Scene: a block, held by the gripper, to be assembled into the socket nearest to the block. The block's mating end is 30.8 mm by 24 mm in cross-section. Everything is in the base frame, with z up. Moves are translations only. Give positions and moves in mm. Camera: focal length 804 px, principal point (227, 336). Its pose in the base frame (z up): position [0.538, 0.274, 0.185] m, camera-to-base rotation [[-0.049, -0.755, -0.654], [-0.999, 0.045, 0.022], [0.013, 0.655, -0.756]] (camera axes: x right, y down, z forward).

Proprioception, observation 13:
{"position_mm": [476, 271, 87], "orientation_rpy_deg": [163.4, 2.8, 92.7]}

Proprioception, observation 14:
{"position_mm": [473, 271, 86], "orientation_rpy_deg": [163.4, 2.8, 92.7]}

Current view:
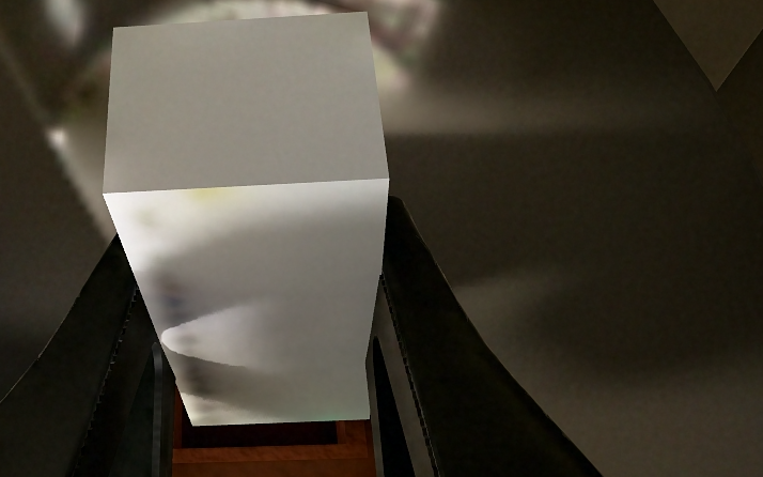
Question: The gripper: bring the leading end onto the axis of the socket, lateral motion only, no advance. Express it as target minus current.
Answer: [0, 4, 0]
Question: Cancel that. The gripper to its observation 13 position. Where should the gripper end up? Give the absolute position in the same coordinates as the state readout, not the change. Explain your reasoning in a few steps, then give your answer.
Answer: Now at [473, 271, 86]
Move by [3, 0, 1]
x: 473 + 3 = 476
y: 271 + 0 = 271
z: 86 + 1 = 87
Answer: [476, 271, 87]
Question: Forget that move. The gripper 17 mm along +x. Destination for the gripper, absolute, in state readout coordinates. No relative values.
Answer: [490, 271, 86]
